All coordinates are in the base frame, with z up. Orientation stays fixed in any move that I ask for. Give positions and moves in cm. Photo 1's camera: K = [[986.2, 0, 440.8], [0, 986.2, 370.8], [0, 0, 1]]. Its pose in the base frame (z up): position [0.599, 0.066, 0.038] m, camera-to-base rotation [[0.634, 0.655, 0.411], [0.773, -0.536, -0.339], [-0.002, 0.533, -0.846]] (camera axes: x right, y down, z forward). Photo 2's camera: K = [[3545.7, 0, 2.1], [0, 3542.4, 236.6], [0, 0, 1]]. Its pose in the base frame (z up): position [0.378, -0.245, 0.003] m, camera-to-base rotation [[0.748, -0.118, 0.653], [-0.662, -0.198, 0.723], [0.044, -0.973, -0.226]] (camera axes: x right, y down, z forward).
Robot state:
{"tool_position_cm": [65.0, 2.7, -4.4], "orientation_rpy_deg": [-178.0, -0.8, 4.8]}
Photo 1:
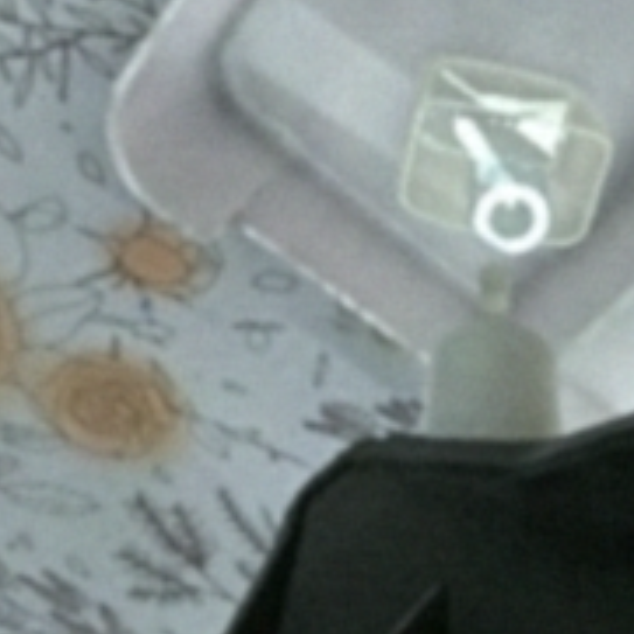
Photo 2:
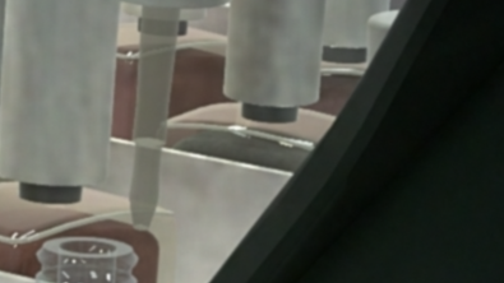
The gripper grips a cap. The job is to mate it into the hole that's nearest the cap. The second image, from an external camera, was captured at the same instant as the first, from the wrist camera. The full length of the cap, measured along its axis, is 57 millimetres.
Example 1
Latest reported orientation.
[-178.0, -0.8, 4.8]
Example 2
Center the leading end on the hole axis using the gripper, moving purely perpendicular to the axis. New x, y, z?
[64.7, 3.2, -4.4]
